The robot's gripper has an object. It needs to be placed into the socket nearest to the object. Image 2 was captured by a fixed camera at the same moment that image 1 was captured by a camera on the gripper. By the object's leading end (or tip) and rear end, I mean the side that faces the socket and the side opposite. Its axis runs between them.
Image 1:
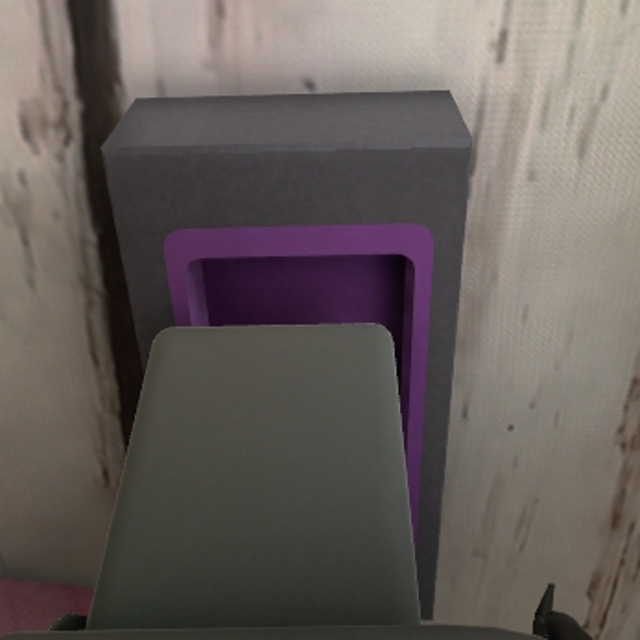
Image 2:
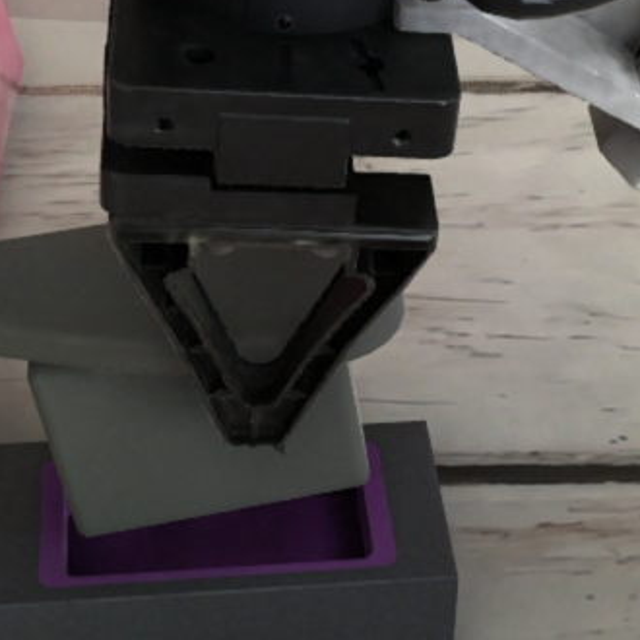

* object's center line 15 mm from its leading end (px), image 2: (210, 420)
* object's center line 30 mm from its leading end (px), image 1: (278, 630)
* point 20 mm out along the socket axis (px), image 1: (304, 505)
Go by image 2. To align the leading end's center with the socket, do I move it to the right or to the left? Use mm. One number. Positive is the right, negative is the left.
-1.8
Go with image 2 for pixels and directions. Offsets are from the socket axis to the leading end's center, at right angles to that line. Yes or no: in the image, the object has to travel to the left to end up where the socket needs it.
Yes
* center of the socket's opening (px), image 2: (215, 510)
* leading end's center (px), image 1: (285, 462)
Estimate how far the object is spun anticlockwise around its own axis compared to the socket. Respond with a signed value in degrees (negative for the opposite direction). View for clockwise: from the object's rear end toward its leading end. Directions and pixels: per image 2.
0
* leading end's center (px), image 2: (222, 465)
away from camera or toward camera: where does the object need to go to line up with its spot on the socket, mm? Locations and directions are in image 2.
toward camera, 3.4 mm
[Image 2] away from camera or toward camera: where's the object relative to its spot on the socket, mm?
away from camera, 3.4 mm
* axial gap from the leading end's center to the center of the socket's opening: 11.6 mm
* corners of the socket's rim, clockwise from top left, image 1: (181, 258), (415, 253), (402, 554), (224, 557)
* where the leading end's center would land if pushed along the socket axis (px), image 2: (223, 500)
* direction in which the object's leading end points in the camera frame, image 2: [0.14, 0.79, 0.59]
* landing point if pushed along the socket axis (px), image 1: (288, 418)
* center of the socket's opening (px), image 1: (306, 426)
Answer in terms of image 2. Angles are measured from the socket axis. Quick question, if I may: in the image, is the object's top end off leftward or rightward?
It is off 10° leftward.
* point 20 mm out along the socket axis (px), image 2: (214, 449)
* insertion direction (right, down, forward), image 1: [0.01, -0.53, 0.85]
